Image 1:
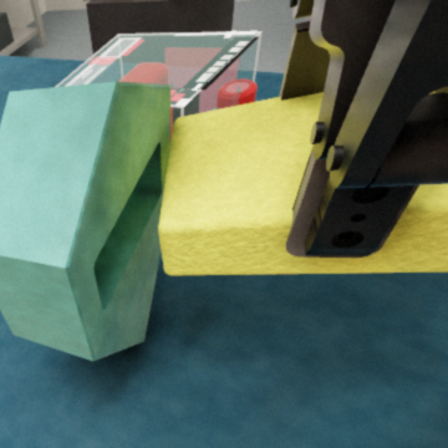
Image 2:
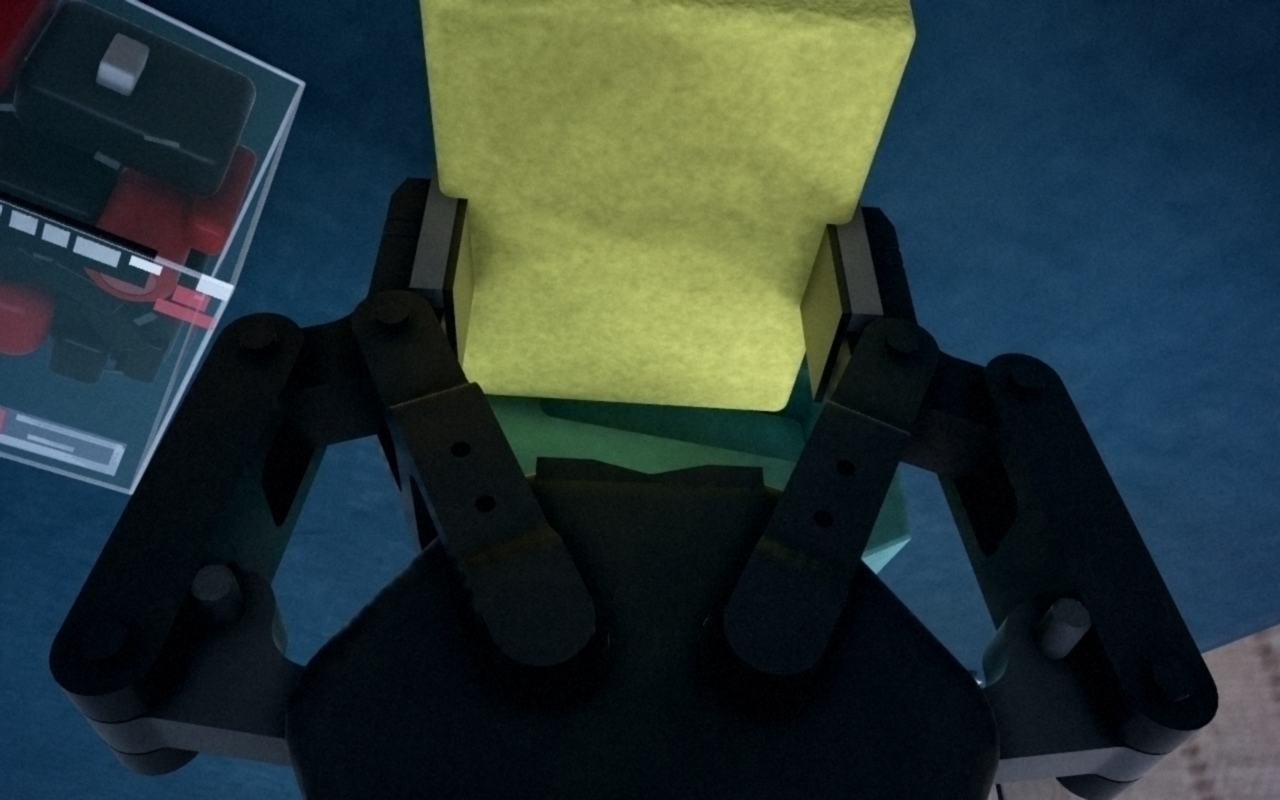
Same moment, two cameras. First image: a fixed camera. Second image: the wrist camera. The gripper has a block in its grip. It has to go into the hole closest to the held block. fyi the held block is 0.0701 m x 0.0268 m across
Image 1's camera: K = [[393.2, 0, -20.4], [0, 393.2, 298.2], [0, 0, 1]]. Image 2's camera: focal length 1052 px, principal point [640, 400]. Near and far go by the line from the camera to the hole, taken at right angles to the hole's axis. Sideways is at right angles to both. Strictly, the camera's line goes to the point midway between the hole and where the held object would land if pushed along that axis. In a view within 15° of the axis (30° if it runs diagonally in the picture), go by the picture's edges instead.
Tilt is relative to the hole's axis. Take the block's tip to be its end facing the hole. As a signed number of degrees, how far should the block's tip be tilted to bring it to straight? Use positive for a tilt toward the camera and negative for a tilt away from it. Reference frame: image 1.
-6°
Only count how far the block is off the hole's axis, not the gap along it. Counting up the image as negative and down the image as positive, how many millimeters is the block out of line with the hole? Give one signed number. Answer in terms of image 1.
-14 mm
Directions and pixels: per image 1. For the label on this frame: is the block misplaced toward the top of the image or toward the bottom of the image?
Top
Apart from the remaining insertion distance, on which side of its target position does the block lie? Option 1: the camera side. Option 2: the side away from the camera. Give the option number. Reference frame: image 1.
2
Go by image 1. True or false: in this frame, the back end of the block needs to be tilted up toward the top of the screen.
False
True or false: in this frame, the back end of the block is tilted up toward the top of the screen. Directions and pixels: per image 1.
True
